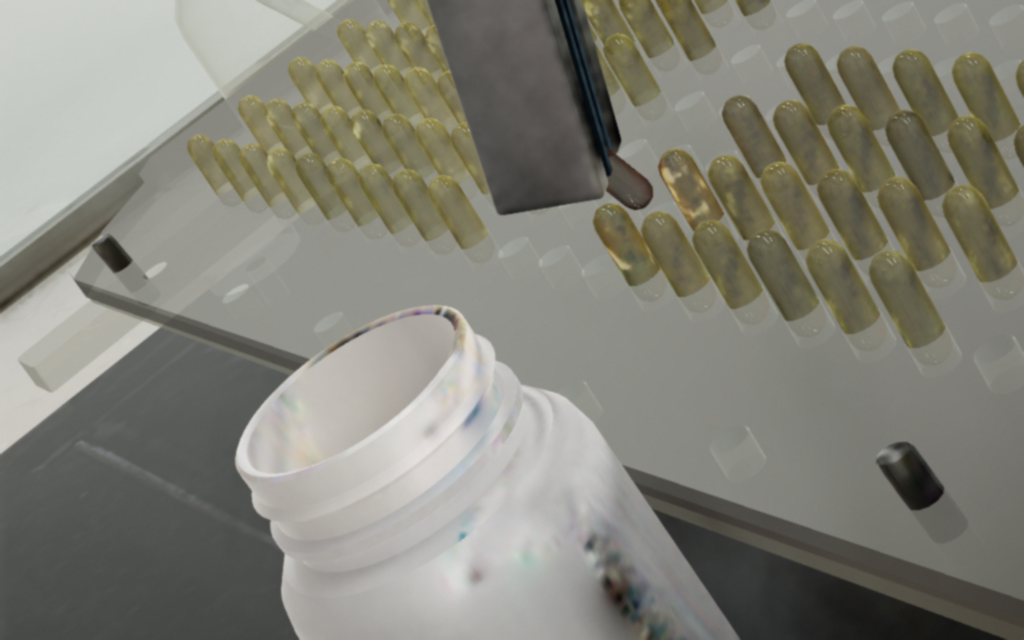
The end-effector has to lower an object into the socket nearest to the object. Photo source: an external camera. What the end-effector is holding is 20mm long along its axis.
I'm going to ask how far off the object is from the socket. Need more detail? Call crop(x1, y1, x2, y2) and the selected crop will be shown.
crop(570, 140, 690, 260)
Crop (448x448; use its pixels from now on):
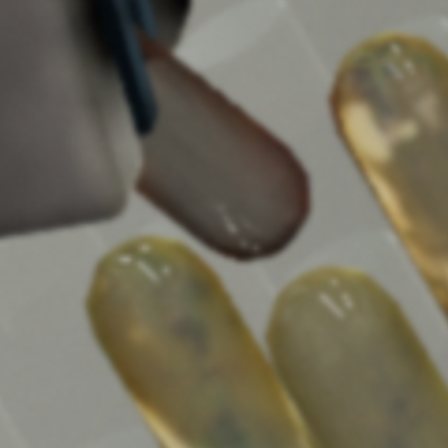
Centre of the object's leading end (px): (296, 236)
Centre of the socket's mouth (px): (335, 270)
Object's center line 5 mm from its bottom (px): (214, 171)
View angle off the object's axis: 76.6°
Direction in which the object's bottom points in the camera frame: [0.77, 0.60, 0.22]
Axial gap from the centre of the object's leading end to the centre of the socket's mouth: 3.5 mm
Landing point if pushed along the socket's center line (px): (331, 295)
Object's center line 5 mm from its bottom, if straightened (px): (245, 150)
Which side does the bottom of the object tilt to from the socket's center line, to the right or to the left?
Right
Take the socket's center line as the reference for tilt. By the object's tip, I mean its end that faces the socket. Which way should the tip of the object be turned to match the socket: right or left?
Left
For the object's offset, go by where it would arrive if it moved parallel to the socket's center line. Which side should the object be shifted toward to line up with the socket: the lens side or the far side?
the far side
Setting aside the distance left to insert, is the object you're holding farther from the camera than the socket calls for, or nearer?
Nearer
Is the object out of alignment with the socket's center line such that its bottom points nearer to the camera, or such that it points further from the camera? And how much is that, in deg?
7.6° nearer
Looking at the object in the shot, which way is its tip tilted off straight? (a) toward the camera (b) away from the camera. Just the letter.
a
